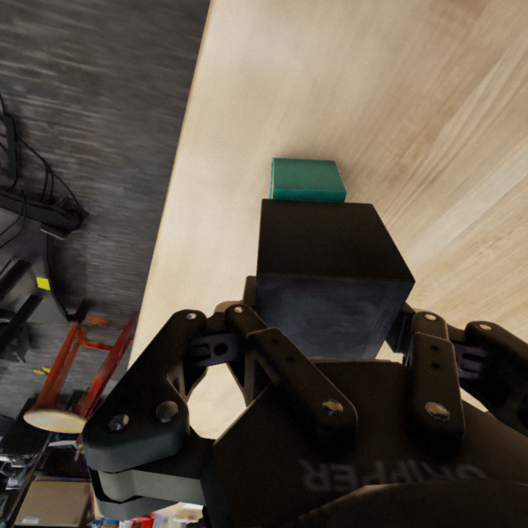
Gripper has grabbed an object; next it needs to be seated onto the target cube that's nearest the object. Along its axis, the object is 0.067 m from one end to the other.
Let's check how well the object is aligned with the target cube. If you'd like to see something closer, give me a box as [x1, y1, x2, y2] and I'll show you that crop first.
[220, 160, 450, 390]
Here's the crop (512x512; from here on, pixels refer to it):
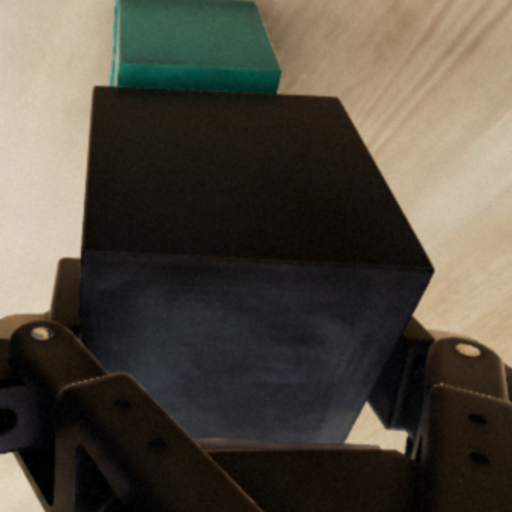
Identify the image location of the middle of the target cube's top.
x=189, y=138
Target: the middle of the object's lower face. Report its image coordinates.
x=198, y=190
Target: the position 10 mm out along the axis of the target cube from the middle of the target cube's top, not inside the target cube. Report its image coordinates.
x=192, y=158
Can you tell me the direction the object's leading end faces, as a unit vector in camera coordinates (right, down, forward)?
[0.03, -0.64, 0.77]
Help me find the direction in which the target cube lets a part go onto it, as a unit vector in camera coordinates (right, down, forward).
[0.03, -0.68, 0.73]
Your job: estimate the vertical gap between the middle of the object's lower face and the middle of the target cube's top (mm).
6
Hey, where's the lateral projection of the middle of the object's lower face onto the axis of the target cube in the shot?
x=190, y=149
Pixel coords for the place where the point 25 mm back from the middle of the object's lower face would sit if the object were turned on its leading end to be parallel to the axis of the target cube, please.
x=206, y=249
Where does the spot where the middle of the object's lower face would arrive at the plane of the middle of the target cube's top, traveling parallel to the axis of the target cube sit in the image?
x=196, y=178
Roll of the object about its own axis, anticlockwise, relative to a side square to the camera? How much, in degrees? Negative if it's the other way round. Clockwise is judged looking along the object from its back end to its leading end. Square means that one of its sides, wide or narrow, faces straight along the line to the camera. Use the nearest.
-15
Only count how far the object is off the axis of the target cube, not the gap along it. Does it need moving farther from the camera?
No.
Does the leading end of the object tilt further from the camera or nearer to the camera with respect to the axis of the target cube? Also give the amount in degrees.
3° further
